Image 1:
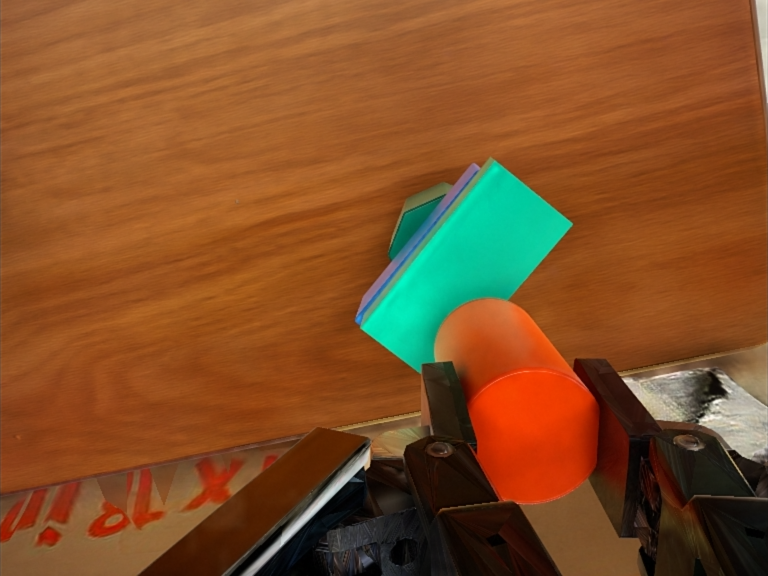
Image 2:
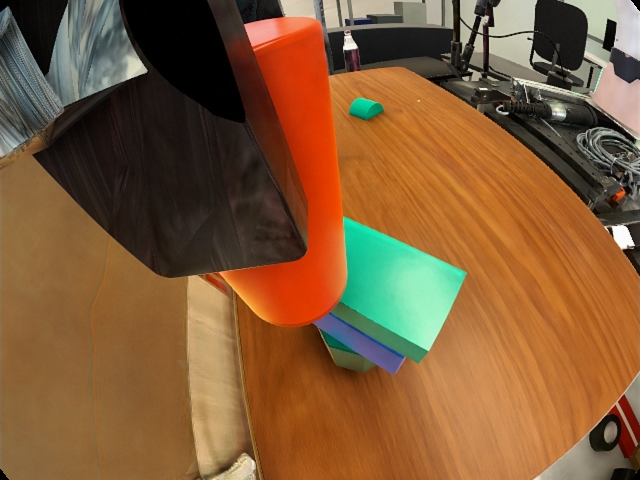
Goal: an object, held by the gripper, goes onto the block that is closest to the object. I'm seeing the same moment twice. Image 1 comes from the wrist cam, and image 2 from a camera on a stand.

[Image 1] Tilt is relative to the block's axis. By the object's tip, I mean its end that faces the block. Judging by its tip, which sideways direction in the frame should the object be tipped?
Right
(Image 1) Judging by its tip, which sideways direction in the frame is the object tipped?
Left
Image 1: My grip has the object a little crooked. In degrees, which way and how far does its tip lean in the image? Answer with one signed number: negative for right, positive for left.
3°
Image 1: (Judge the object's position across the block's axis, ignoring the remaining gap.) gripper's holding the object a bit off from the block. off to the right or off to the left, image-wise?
to the right
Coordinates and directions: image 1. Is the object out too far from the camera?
Yes
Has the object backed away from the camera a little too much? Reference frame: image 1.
Yes
